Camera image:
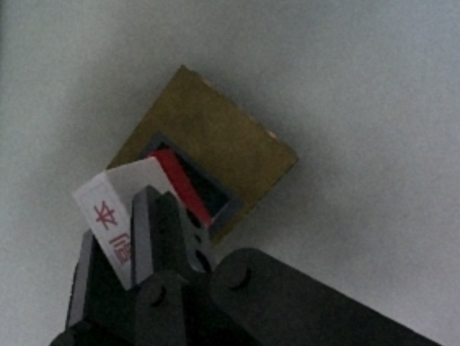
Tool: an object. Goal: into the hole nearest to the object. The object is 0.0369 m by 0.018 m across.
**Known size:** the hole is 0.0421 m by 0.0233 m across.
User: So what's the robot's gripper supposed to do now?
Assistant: Roll the object 19° anticlockwise, as seen from its back end. Then slide it straight in.
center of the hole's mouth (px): (181,188)
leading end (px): (174,194)
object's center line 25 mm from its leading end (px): (157,205)
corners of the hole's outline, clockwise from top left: (162,141), (232,200), (200,236), (134,178)
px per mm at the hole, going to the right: 2.1
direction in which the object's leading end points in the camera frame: [0.34, -0.14, 0.93]
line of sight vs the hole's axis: 17°
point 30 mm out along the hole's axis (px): (163,203)
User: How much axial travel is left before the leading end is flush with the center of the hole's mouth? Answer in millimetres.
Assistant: Can't tell exactly from this far: probably 0 to 17 mm. A closer look would help.
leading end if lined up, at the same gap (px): (175,193)
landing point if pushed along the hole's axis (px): (180,189)
